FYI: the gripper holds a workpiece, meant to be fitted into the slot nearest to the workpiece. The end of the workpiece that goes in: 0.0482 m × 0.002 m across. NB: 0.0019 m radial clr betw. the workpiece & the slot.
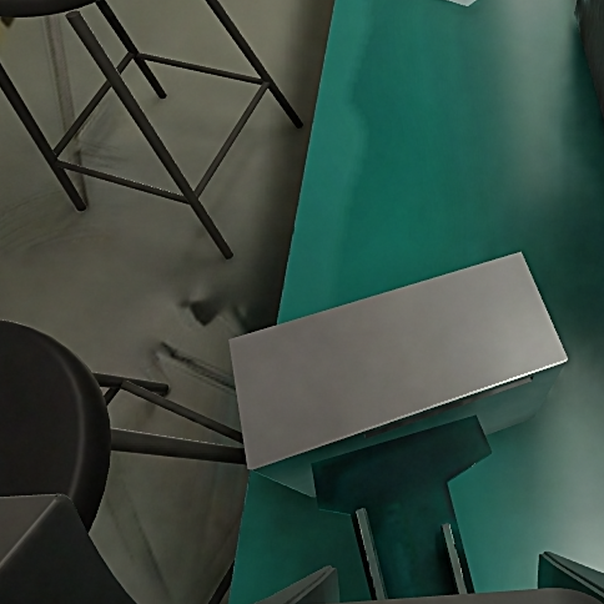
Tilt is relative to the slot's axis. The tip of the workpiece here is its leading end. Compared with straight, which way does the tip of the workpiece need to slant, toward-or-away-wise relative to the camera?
Toward the camera

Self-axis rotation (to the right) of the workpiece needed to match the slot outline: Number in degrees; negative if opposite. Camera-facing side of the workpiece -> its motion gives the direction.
-3

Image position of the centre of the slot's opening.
(451, 406)

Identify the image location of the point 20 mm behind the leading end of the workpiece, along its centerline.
(414, 511)

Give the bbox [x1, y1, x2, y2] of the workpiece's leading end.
[311, 410, 474, 465]

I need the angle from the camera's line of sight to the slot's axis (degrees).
78

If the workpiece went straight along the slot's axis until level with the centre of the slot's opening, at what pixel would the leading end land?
(392, 425)

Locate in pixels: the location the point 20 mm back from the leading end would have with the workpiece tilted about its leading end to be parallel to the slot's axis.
(415, 511)

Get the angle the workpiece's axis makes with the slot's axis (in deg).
4
